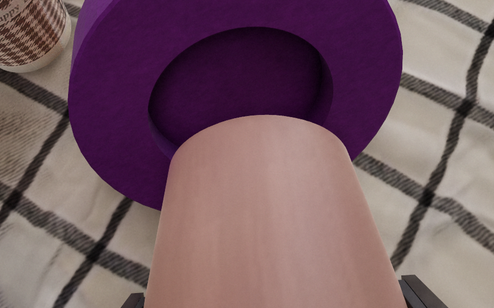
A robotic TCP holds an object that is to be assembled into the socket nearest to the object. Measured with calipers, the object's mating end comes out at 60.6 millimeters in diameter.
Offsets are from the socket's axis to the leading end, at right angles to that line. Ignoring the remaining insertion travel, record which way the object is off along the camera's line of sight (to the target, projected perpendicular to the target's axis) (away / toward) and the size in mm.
Away, 14 mm

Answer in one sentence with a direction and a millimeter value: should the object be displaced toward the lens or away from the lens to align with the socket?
It should be displaced 14 mm toward the lens.

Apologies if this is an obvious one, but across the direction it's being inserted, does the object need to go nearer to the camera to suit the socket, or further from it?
nearer

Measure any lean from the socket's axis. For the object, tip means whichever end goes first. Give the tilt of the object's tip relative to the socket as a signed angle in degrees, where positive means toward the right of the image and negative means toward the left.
+11°

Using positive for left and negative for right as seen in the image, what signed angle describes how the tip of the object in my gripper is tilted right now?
-11°

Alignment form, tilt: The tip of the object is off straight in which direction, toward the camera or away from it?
The tip is off straight by 6° toward the camera.
